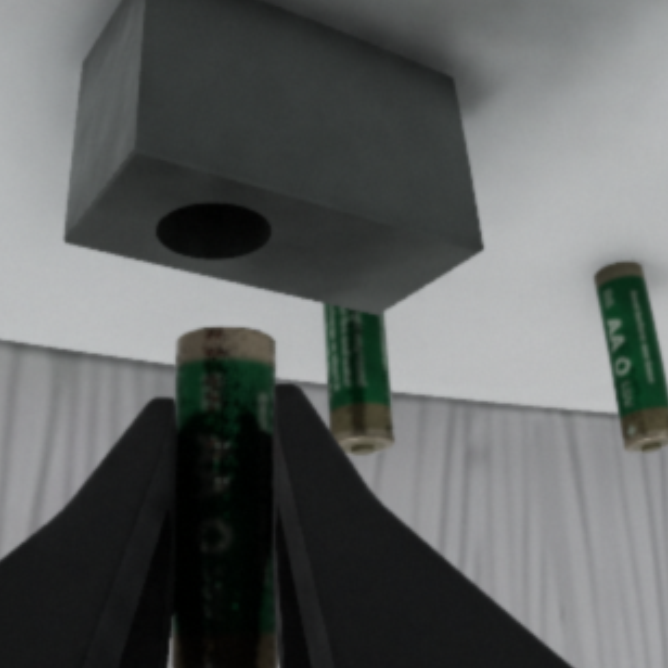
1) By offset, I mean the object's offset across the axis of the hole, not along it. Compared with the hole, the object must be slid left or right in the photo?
Left
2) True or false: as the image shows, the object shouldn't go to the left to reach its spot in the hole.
False
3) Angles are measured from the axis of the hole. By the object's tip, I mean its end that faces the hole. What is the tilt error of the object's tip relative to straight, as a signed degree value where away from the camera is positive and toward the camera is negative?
-6°
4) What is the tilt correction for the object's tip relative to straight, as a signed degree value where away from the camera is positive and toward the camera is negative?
+6°
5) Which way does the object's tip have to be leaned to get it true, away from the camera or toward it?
Away
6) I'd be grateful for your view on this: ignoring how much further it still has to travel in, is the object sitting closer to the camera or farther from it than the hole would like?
farther
